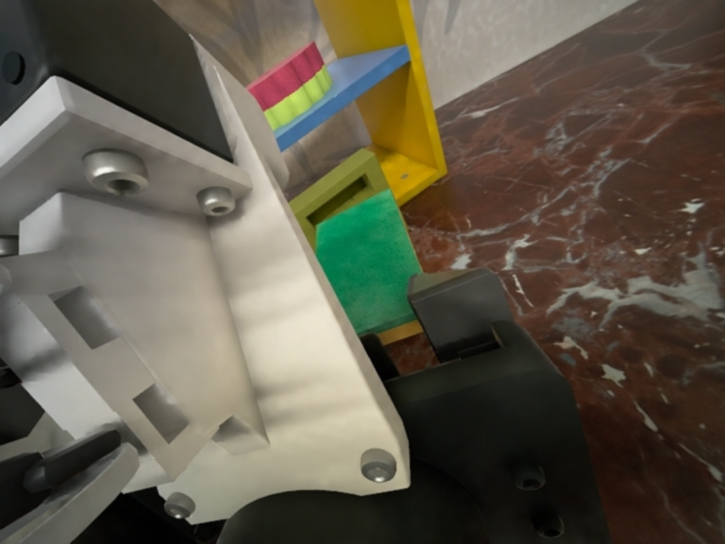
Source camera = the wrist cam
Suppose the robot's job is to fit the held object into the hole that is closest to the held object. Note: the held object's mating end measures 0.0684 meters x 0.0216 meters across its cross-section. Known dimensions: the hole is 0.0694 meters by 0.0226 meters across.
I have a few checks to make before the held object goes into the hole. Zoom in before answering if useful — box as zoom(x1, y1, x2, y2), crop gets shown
zoom(270, 90, 590, 410)
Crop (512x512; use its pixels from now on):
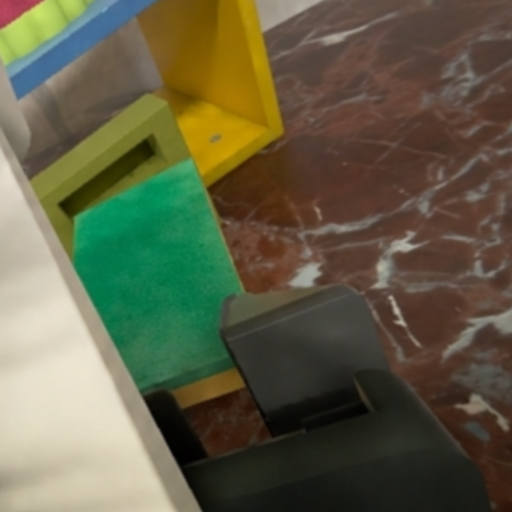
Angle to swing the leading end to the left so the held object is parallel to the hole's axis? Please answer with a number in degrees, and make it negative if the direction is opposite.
17
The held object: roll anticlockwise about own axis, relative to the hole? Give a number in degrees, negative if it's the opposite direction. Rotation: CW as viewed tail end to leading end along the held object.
0
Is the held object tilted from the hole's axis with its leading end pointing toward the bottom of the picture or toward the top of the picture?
Up
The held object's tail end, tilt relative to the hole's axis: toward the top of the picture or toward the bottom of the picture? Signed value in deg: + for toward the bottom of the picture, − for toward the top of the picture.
9
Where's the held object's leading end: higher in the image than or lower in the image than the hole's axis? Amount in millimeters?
Higher, 1 mm
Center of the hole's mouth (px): (114, 183)
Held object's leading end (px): (140, 202)
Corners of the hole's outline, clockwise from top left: (56, 204), (152, 132), (168, 163), (78, 231)
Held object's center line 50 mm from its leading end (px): (151, 264)
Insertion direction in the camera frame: [-0.41, -0.54, 0.74]
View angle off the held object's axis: 33 degrees
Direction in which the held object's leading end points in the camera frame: [-0.11, -0.71, 0.70]
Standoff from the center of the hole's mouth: 33 mm
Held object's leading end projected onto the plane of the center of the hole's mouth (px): (118, 181)
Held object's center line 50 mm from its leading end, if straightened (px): (184, 245)
